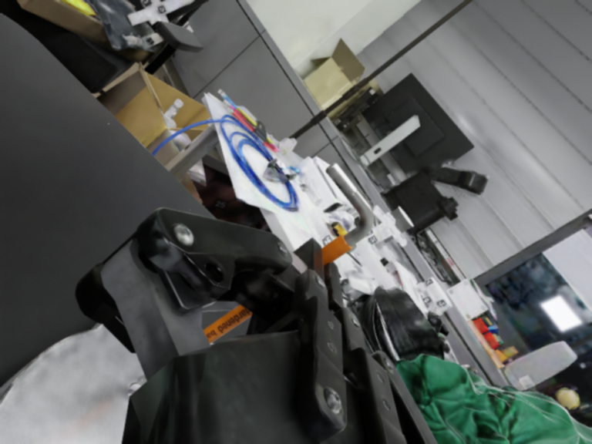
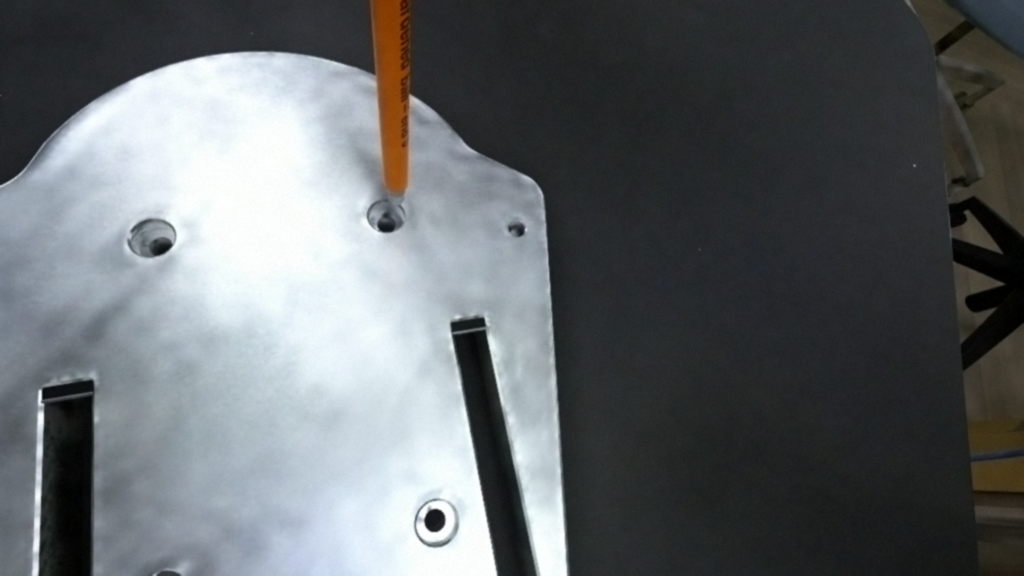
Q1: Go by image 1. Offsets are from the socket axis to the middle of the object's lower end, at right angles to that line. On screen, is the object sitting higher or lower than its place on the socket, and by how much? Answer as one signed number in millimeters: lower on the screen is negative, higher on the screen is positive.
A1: +4.7 mm
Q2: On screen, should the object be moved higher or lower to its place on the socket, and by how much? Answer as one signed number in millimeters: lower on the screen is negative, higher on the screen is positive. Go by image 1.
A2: -4.7 mm
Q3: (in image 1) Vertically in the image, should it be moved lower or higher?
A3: Lower
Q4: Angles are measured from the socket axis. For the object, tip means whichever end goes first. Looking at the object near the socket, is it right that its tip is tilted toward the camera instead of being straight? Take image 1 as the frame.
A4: No
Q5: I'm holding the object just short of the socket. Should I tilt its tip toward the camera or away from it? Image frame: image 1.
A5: Toward the camera.
